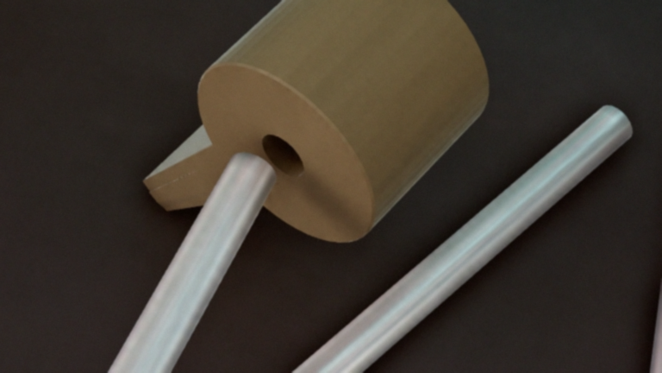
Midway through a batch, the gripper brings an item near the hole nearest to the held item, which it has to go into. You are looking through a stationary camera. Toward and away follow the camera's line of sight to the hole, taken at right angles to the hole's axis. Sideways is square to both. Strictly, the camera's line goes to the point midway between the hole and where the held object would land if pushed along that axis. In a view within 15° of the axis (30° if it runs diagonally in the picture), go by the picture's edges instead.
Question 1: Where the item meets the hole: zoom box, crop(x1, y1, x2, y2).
crop(50, 60, 340, 350)
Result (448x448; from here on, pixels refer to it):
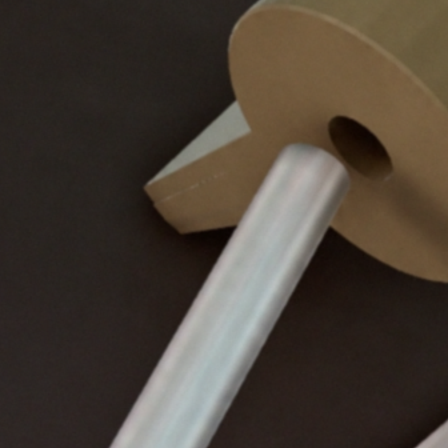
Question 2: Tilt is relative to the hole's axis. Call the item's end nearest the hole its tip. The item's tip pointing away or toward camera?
away
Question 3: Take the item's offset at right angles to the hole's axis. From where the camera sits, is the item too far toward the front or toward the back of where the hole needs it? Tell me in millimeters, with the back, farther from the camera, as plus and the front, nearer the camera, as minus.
+1 mm
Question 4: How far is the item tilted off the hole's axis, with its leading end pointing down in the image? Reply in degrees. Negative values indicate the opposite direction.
-13
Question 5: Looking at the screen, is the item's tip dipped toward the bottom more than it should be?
No
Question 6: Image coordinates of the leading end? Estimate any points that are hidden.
(314, 170)
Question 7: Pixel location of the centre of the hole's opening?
(360, 148)
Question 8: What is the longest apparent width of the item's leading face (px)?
78 px
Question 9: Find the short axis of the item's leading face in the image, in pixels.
44 px
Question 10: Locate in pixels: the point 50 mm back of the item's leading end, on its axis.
(166, 433)
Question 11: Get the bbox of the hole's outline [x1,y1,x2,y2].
[328, 115, 392, 181]
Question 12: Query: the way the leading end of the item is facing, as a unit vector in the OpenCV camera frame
[0.38, -0.72, 0.58]
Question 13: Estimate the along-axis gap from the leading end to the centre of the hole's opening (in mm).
7 mm
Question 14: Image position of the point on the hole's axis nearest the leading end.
(329, 179)
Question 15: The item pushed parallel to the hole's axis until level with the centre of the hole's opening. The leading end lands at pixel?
(345, 140)
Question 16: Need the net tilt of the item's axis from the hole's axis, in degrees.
16°
